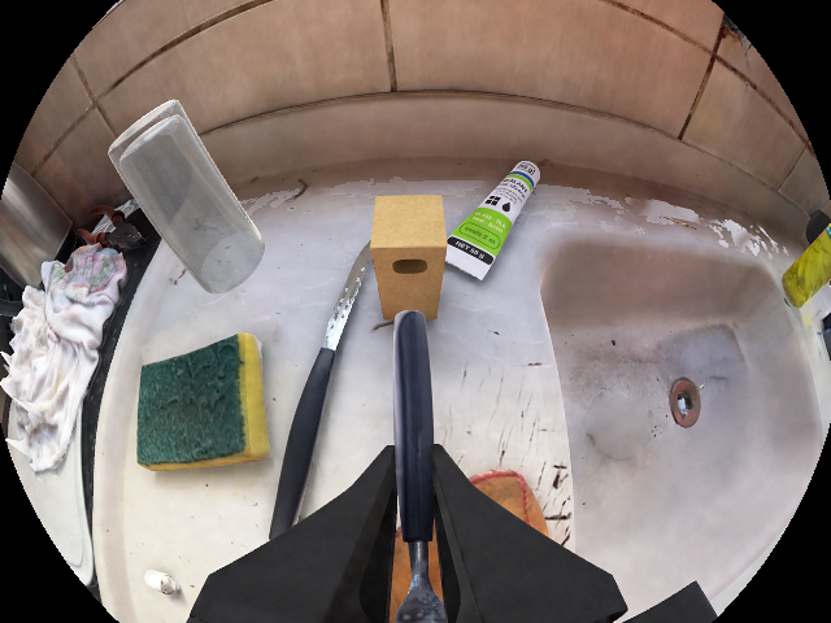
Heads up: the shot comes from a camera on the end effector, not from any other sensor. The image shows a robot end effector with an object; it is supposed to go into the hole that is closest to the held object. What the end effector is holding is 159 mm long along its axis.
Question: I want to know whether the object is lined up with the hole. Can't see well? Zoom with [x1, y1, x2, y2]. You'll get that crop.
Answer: [310, 220, 530, 440]
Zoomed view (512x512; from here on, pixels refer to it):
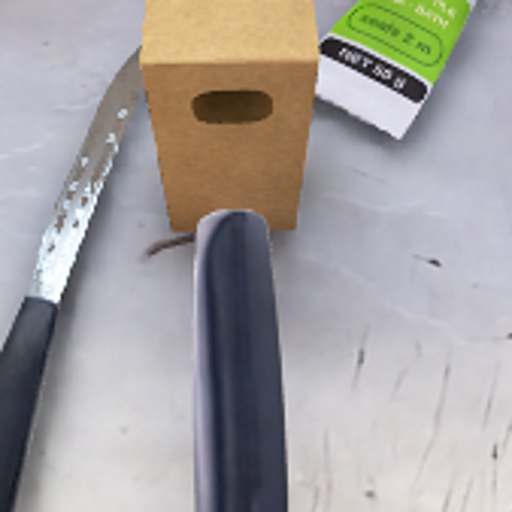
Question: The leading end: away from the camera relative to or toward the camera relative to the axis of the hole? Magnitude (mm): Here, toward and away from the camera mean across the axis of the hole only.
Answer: Toward, 1.9 mm
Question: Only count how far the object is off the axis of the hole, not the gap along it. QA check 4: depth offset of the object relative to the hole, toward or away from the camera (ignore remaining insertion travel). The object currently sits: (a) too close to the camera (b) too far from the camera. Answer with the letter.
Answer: a
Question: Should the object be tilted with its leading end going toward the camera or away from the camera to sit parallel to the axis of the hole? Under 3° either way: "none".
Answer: none
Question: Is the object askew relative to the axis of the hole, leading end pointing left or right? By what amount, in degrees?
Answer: Left, 1°
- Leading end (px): [232, 214]
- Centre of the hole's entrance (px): [232, 107]
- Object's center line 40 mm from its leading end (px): [239, 442]
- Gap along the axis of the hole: 25.0 mm
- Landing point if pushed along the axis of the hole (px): [230, 101]
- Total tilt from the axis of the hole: 1°
